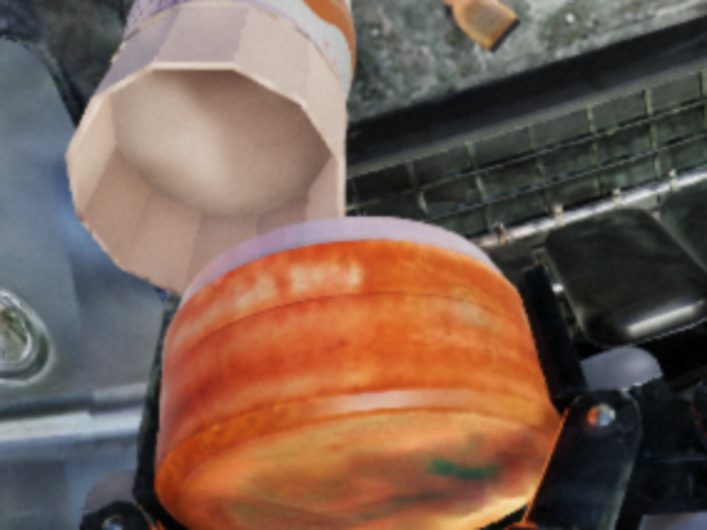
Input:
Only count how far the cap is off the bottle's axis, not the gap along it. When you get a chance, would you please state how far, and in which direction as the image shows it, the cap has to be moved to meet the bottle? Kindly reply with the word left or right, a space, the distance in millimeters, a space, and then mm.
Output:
left 32.5 mm
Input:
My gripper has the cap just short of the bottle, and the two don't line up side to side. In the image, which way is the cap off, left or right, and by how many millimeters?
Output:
Right, 32.5 mm
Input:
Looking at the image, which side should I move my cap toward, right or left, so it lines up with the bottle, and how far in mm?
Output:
Left, 32.5 mm
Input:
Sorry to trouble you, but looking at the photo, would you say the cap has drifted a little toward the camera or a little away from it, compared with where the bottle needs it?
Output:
away
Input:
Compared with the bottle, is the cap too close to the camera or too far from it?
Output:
Too far
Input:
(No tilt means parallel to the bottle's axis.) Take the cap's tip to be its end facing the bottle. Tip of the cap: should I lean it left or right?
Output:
Right.
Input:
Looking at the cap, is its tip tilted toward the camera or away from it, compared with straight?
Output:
toward
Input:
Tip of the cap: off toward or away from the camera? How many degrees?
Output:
Toward, 13°
